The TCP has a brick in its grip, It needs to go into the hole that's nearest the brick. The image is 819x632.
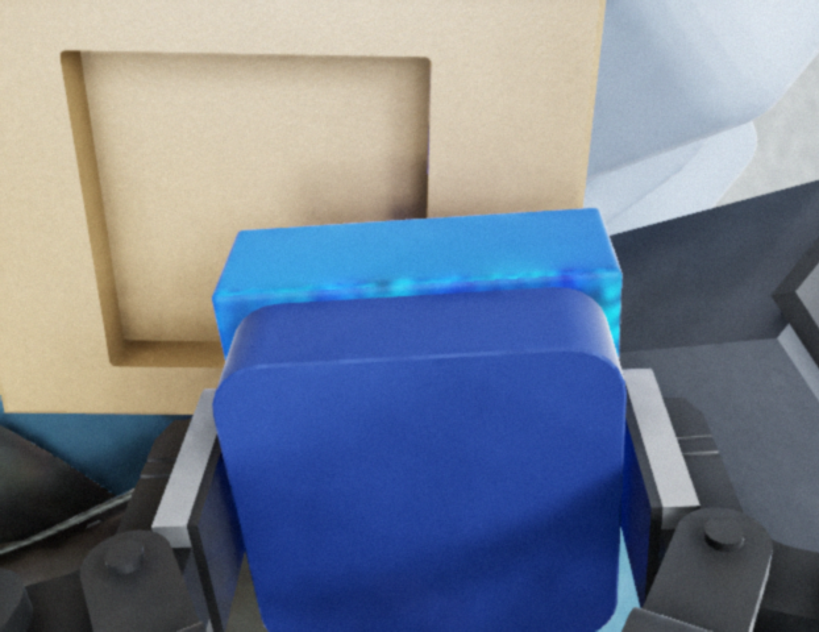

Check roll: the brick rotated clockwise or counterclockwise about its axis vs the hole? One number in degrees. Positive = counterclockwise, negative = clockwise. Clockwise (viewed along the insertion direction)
+6
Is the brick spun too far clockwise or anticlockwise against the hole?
anticlockwise
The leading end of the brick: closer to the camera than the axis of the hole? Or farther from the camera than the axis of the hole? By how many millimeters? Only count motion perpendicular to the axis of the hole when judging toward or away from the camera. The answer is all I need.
Farther, 13.7 mm
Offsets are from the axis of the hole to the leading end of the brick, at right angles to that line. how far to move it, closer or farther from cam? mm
closer, 13.7 mm
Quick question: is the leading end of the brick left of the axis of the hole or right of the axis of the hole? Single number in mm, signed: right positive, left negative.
+37.2
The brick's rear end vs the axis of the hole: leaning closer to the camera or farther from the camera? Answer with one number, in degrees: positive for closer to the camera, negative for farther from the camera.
-2
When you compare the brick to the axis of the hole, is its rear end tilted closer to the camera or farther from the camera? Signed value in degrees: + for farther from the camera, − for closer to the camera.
+2
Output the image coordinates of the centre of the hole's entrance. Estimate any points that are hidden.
x=257, y=224
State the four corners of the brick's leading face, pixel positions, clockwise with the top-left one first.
x=236, y=228, x=600, y=204, x=593, y=485, x=289, y=500
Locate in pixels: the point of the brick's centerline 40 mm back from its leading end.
x=428, y=513
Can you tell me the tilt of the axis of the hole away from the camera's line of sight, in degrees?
25°
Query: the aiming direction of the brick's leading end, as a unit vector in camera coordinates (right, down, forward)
[0.01, -0.52, 0.86]
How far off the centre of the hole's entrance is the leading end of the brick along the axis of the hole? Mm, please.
23.1 mm
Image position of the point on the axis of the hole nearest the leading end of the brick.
x=239, y=276
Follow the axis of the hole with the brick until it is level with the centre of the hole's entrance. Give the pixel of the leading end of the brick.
x=427, y=309
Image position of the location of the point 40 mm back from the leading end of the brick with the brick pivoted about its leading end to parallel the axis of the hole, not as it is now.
x=433, y=505
